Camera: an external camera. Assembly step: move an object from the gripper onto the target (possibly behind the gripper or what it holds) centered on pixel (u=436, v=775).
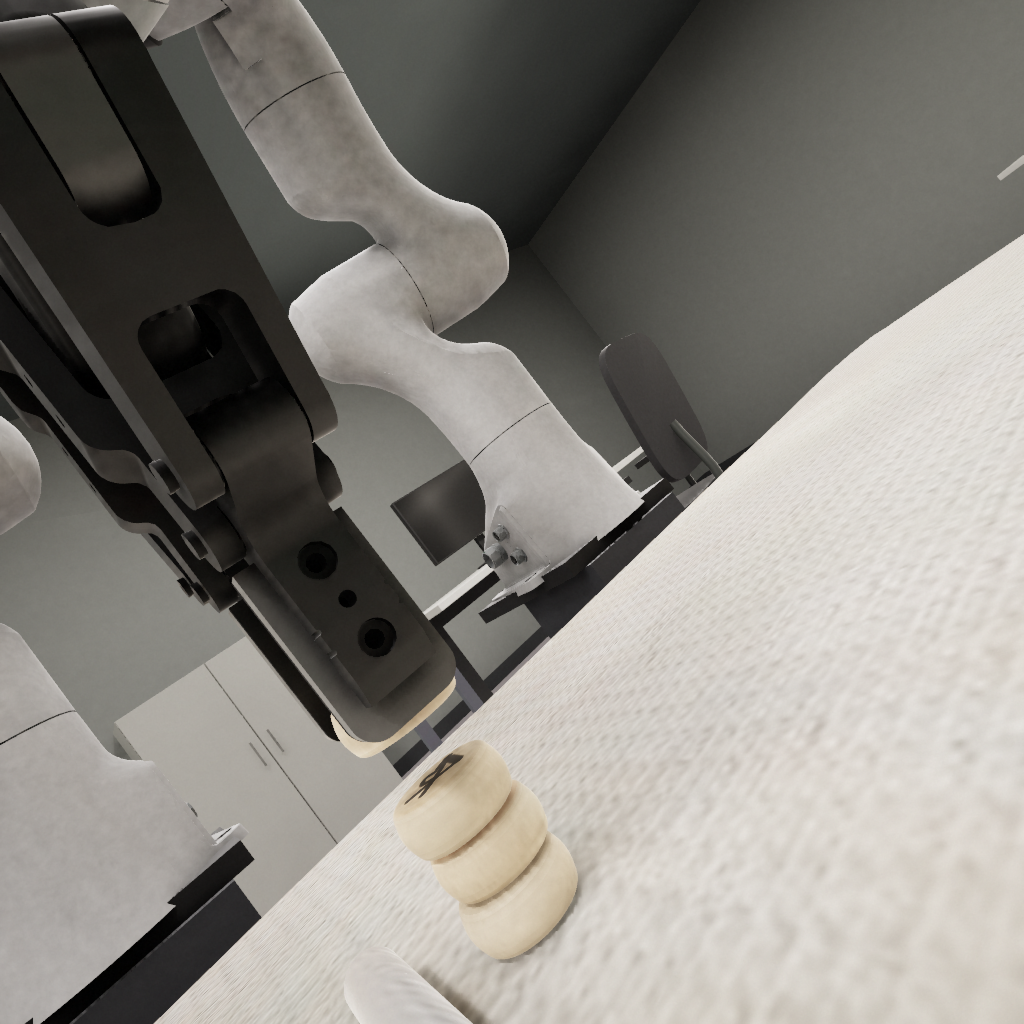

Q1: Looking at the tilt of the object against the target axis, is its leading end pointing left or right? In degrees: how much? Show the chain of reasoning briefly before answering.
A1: Leading end at (410, 721)
10 mm back along its center line: (381, 680)
If it were straight, that would be at (380, 681)
The difference has a component of 1.0 px right
At about 5.25 px/mm, that's 1.0 / 5.25 = 0.2 mm
Its back end leans asin(0.2 / 10) = 1° that way, so its leading end points left
Final answer: Left, 1°
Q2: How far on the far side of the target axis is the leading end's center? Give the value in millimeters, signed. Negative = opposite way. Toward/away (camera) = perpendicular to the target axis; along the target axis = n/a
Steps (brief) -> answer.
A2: Leading end at (410, 721), target at (436, 775)
Gap along the axis ≈ 12.6 mm
Pushed straight on, it lands at (449, 772)
Its miss has a component of 5.9 px towards the camera
Scale that way ≈ 1.07 px/mm
Offset = 5.9 / 1.07 = 5.5 mm
Final answer: -5.5
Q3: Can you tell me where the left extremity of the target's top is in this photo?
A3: (389, 815)
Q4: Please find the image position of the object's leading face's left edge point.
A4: (360, 761)
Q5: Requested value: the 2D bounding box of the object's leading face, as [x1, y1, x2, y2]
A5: [360, 683, 459, 762]
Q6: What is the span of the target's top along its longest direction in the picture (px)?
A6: 120 px
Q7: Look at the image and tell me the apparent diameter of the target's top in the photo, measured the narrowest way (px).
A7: 24 px
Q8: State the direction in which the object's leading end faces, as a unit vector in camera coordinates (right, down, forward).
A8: [0.59, 0.81, -0.02]
